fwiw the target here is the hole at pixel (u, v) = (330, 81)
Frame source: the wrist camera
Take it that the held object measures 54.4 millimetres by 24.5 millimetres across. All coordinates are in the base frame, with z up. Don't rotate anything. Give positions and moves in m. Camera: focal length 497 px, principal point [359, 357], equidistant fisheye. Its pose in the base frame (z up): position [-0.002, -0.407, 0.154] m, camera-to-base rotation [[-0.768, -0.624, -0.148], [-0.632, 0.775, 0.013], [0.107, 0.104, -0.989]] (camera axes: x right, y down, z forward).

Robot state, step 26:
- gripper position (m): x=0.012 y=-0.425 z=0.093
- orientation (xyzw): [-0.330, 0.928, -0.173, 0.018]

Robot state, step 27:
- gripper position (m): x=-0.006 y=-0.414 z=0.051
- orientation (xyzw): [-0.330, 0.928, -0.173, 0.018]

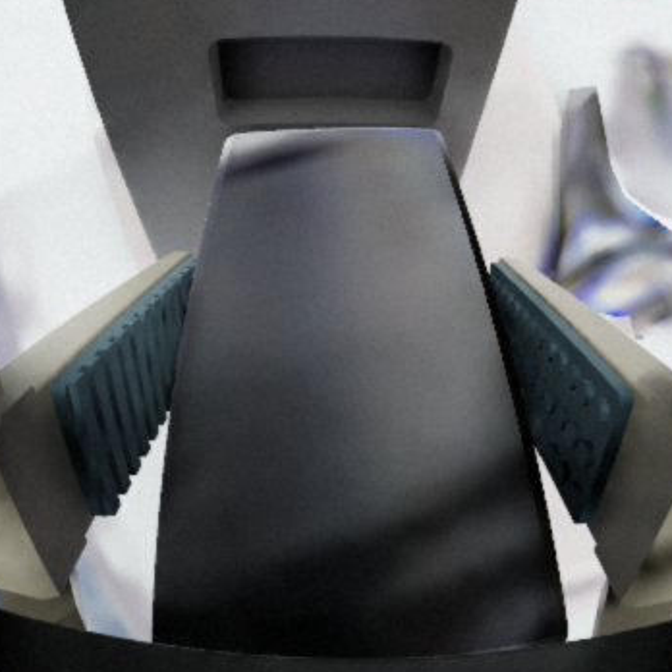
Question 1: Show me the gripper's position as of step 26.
x=0.012 y=-0.425 z=0.093
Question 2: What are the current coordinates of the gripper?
x=-0.006 y=-0.414 z=0.051
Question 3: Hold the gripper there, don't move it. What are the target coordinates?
x=-0.006 y=-0.414 z=0.051
